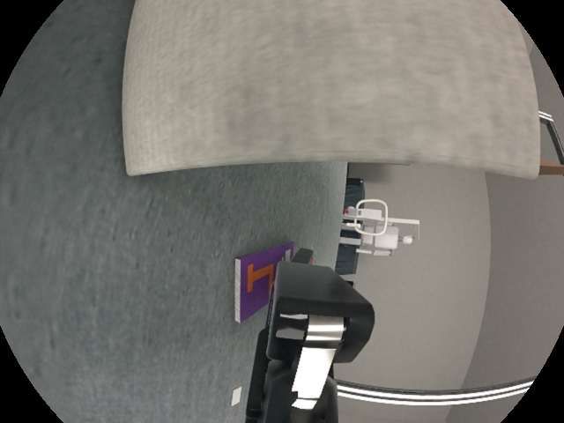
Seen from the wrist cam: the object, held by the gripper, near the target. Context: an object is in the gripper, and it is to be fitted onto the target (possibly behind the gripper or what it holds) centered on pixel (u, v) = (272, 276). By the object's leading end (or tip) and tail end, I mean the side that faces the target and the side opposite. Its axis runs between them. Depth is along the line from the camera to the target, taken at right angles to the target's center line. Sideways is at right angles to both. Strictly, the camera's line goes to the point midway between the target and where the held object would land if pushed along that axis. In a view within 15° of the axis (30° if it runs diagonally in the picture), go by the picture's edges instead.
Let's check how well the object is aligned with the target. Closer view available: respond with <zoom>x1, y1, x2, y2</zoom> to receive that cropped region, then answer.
<zoom>170, 190, 370, 390</zoom>
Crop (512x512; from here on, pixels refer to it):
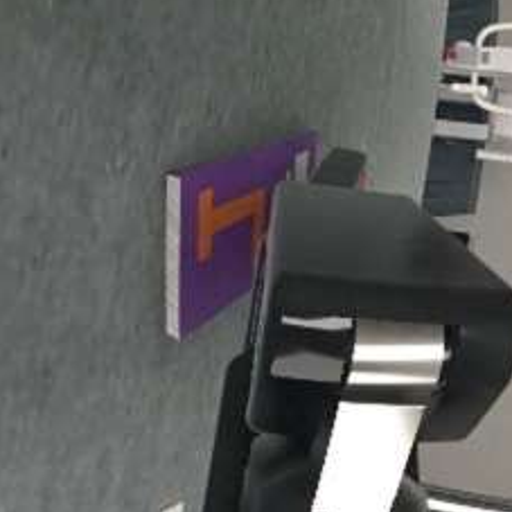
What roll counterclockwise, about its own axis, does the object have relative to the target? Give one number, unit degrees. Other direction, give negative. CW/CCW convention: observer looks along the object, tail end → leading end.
3
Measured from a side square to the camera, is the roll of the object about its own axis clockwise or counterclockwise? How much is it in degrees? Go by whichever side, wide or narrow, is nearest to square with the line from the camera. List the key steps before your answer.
Across its leading end, its midline runs from (280, 307) to (303, 182)
Square to the camera, that would run from (272, 316) to (309, 179)
So it's rolled about 27° counterclockwise
So: 27° counterclockwise
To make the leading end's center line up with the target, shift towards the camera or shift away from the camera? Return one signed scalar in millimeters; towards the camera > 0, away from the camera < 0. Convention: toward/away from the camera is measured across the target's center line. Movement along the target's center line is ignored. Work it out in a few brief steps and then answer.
Leading end at (291, 248), target at (261, 220)
Gap along the axis ≈ 18.6 mm
Pushed straight on, it lands at (250, 238)
Its miss has a component of 6.3 px towards the camera
Scale that way ≈ 1.06 px/mm
Offset = 6.3 / 1.06 = 5.9 mm
So: -5.9
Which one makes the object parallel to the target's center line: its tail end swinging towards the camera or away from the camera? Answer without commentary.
towards
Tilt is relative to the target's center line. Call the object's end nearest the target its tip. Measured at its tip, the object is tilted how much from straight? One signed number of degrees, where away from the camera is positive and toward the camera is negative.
-13°
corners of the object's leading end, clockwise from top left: (330, 147), (310, 253), (234, 386), (257, 239)
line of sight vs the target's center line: 64°
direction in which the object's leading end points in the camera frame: [-0.95, -0.18, 0.24]
